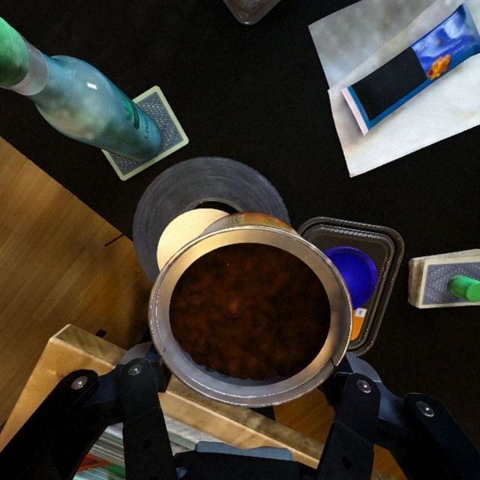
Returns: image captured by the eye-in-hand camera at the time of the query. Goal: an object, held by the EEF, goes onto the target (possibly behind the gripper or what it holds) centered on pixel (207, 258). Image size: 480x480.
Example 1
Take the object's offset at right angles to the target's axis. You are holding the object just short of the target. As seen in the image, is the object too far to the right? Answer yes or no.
Yes
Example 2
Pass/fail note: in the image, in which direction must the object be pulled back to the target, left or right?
Left
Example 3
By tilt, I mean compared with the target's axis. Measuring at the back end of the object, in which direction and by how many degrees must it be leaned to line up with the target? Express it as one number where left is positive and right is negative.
-4°
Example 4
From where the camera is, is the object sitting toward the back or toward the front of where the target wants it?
back
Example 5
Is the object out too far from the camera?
Yes
